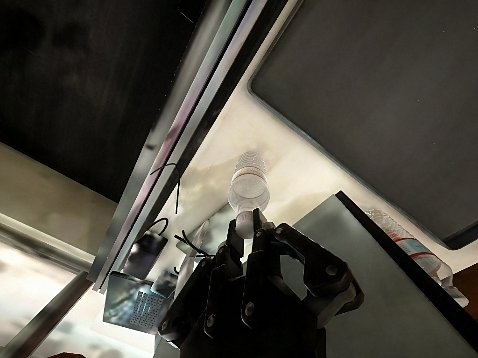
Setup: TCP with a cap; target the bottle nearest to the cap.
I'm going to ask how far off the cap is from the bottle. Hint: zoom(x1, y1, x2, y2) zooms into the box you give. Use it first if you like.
zoom(200, 170, 300, 270)
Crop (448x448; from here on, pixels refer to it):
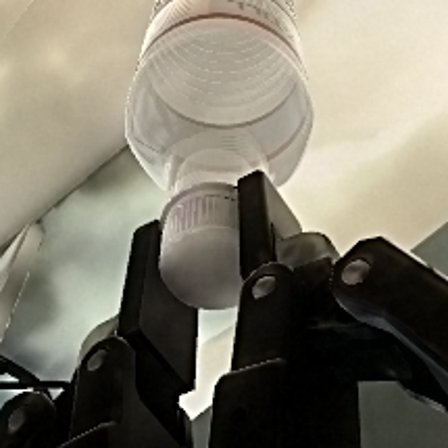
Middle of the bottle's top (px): (213, 211)
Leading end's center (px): (213, 225)
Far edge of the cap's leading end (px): (211, 267)
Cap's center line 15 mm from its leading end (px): (213, 267)
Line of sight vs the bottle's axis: 38°
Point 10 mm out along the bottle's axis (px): (212, 236)
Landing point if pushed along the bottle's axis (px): (215, 200)
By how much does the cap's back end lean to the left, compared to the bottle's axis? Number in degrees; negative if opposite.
-1
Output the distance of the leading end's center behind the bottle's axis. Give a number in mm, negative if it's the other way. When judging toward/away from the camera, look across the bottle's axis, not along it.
-4
